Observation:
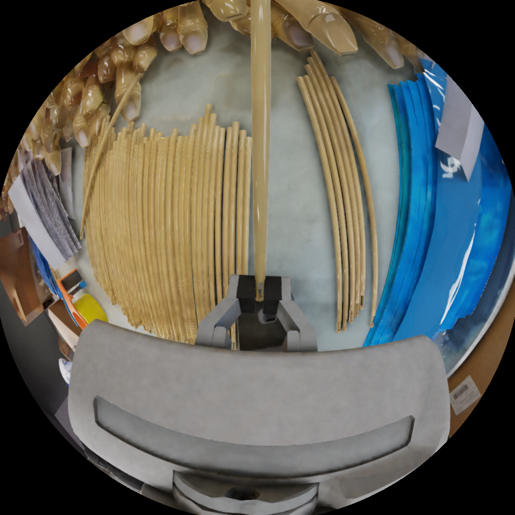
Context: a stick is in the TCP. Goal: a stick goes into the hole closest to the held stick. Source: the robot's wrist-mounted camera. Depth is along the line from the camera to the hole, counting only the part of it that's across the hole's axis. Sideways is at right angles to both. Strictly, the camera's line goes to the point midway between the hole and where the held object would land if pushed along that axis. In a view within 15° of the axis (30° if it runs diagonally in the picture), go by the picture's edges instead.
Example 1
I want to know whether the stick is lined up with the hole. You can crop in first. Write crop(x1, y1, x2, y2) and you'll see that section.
crop(210, 250, 310, 350)
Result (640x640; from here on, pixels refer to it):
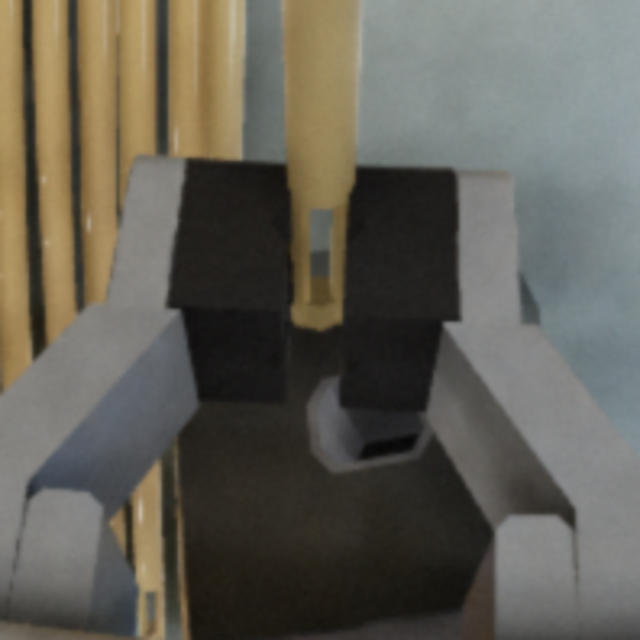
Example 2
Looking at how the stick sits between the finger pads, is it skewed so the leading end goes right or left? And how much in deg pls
0°
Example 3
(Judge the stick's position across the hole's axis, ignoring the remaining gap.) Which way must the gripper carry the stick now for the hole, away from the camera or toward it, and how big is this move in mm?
Toward the camera, 6 mm.
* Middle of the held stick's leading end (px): (319, 315)
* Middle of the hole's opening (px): (369, 417)
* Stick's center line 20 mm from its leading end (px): (320, 196)
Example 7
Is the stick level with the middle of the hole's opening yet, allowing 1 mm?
No
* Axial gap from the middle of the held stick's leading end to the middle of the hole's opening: 15 mm
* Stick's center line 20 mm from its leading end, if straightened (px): (268, 222)
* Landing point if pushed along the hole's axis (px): (349, 369)
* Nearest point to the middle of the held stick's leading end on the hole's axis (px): (340, 368)
